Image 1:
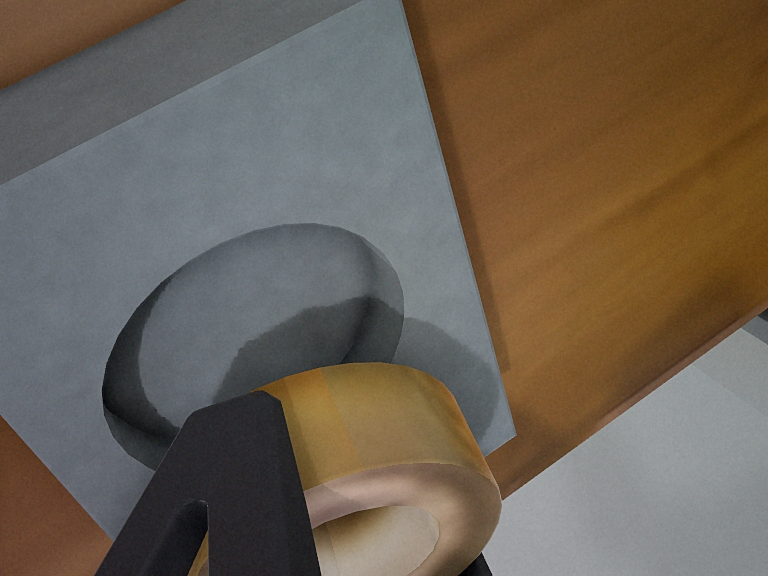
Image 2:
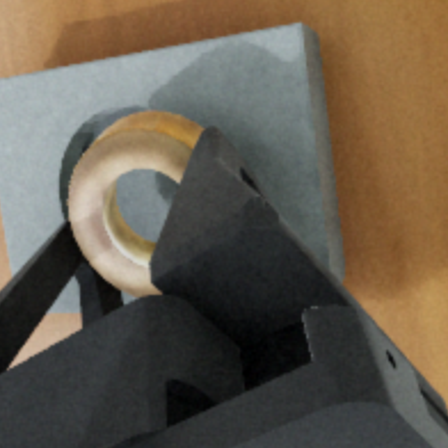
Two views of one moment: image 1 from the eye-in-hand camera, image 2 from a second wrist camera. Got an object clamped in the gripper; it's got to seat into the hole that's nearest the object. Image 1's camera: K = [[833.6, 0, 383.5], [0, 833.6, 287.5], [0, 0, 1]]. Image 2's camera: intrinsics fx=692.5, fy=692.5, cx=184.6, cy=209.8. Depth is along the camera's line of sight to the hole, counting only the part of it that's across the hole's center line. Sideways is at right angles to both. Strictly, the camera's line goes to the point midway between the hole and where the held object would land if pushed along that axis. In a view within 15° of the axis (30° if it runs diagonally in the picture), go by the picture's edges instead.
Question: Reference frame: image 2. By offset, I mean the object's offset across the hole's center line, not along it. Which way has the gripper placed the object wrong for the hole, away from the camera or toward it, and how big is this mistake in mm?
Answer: Toward the camera, 13.1 mm.
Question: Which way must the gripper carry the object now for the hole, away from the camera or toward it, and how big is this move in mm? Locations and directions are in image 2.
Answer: Away from the camera, 13.1 mm.
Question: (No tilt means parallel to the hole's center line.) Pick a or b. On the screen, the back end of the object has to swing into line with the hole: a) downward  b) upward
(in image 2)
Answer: b
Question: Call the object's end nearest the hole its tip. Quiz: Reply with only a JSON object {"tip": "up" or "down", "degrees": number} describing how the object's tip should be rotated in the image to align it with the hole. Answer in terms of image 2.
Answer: {"tip": "down", "degrees": 15}
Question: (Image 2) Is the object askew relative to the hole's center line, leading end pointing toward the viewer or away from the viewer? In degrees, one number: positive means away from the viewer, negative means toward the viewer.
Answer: 4
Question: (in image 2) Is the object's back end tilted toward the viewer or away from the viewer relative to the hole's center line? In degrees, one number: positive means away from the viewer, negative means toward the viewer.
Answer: -4
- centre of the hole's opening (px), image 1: (265, 358)
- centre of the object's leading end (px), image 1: (316, 458)
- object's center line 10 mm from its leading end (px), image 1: (332, 513)
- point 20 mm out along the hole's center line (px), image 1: (322, 436)
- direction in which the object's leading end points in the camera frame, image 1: [-0.30, -0.65, 0.70]
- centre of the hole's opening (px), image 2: (128, 192)
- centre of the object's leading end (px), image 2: (159, 197)
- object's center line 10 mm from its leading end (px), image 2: (151, 211)
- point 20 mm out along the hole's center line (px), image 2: (97, 202)
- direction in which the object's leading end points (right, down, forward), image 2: [0.18, -0.37, 0.91]
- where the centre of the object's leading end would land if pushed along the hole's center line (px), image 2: (173, 192)
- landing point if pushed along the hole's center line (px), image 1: (288, 418)
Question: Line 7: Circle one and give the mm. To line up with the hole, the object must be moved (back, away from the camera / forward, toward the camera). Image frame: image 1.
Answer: Forward, toward the camera, 13.4 mm
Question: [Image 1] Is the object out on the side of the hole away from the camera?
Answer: Yes
